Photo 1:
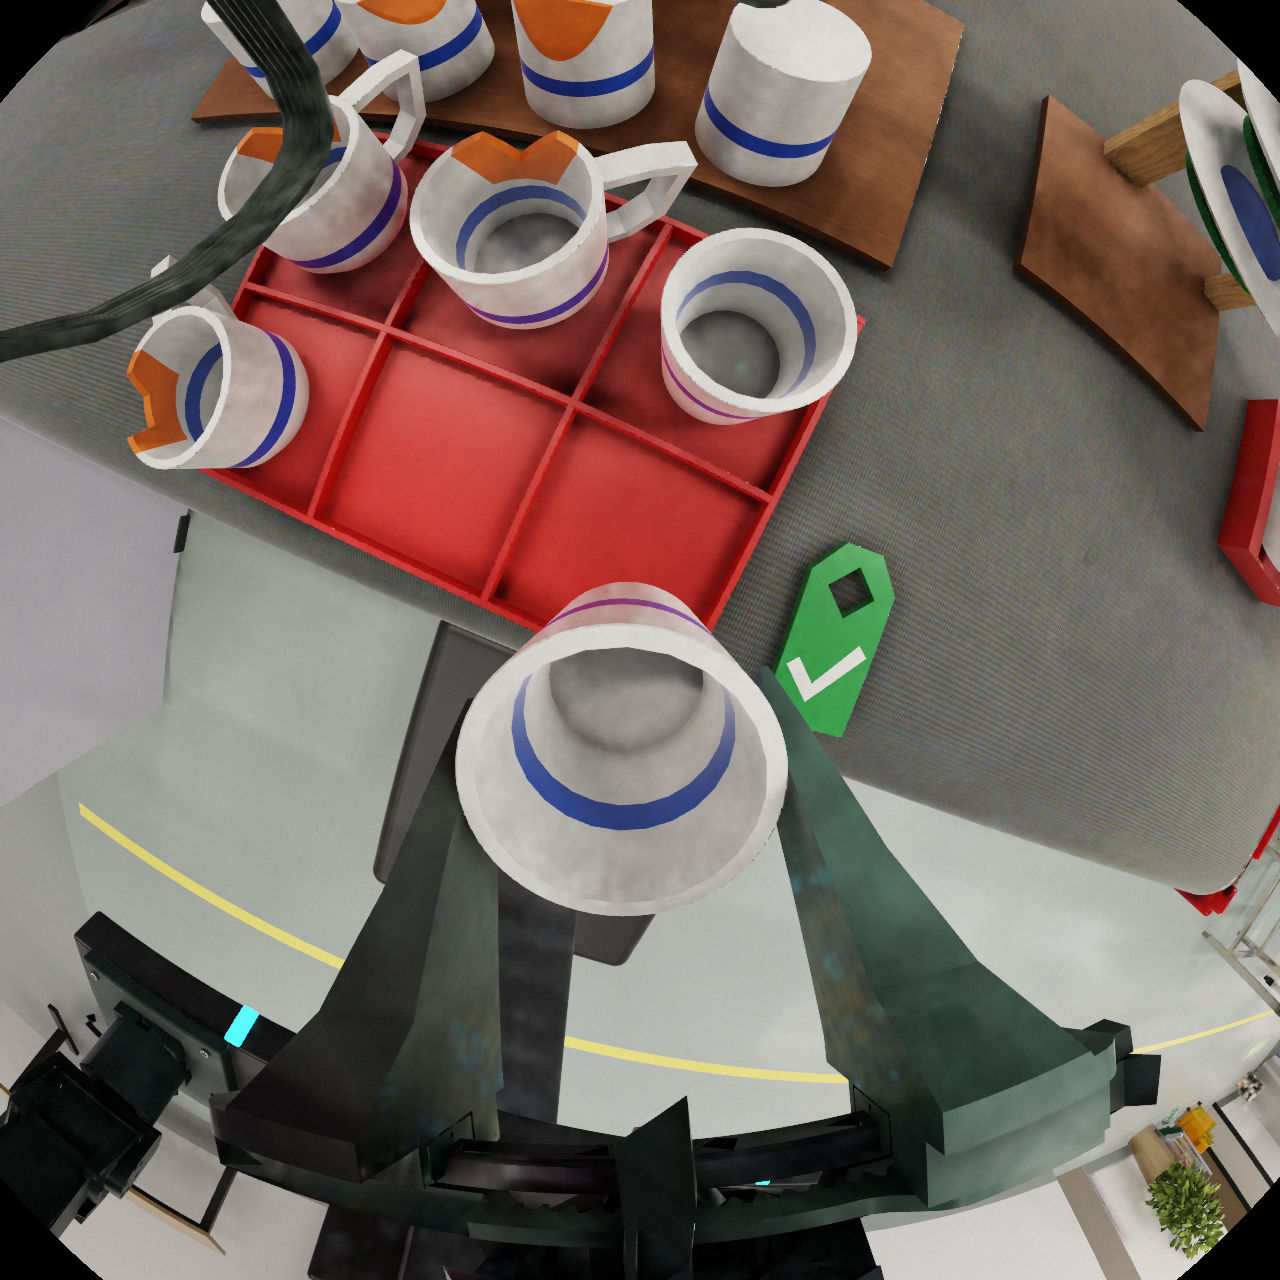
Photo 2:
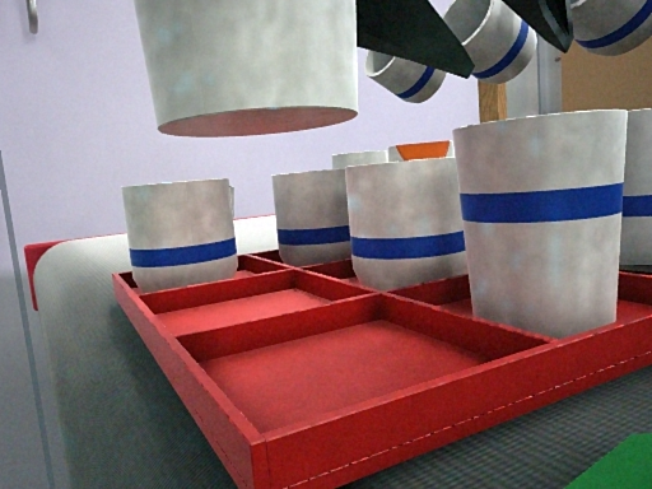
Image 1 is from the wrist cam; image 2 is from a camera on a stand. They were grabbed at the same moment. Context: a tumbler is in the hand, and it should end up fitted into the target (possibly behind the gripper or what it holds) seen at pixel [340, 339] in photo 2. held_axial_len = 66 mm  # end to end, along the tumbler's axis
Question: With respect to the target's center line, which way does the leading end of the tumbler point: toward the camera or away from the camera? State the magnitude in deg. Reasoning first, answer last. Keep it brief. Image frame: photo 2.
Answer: Leading end at (259, 124)
20 mm back along its center line: (250, 32)
If it were straight, that would be at (250, 31)
The difference has a component of 0.4 px away from the camera
At about 1.34 px/mm, that's 0.4 / 1.34 = 0.3 mm
Its rear end leans asin(0.3 / 20) = 1° that way, so its leading end points toward the camera
Answer: toward, 1 deg

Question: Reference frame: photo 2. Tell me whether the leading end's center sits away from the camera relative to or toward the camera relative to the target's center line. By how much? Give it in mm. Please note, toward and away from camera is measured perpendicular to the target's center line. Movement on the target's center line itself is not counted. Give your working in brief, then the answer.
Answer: Leading end at (259, 124), target at (340, 339)
Gap along the axis ≈ 57.1 mm
Pushed straight in, it lands at (284, 369)
Its miss has a component of 24.3 px toward the camera
Scale that way ≈ 1.29 px/mm
Offset = 24.3 / 1.29 = 18.8 mm
Answer: toward, 18.8 mm
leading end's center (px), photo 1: (626, 665)
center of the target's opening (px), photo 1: (625, 550)
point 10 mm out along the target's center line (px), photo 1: (625, 553)
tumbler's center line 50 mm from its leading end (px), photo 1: (622, 746)
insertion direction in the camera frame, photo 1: [-0.02, -0.25, 0.97]
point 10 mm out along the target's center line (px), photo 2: (337, 303)
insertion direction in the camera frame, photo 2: [0.08, 0.99, 0.13]
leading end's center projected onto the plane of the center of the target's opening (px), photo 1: (627, 617)
